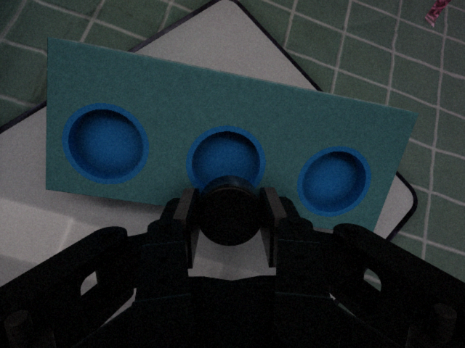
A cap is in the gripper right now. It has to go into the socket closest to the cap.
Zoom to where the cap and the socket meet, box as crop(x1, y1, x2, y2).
crop(150, 70, 340, 260)
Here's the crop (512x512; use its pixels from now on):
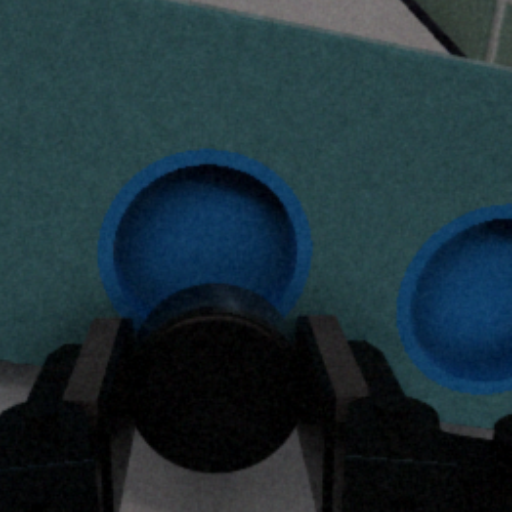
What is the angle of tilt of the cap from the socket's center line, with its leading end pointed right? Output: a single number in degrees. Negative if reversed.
+2
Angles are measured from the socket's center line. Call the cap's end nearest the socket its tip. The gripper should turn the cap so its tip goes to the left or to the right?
So the tip goes to the left.
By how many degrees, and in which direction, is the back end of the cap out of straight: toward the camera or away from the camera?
6°, toward the camera
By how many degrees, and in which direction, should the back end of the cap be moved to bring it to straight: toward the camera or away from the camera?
6°, away from the camera
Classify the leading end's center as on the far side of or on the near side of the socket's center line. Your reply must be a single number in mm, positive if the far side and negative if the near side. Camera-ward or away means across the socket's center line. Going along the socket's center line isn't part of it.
+19
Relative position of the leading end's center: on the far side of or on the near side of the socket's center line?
far side
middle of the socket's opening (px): [205, 255]
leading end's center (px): [214, 362]
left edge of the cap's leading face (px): [133, 376]
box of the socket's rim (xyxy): [113, 165, 296, 339]
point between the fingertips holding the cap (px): [215, 379]
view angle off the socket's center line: 19 deg
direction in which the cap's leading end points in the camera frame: [-0.03, -0.25, 0.97]
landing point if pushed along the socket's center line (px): [213, 353]
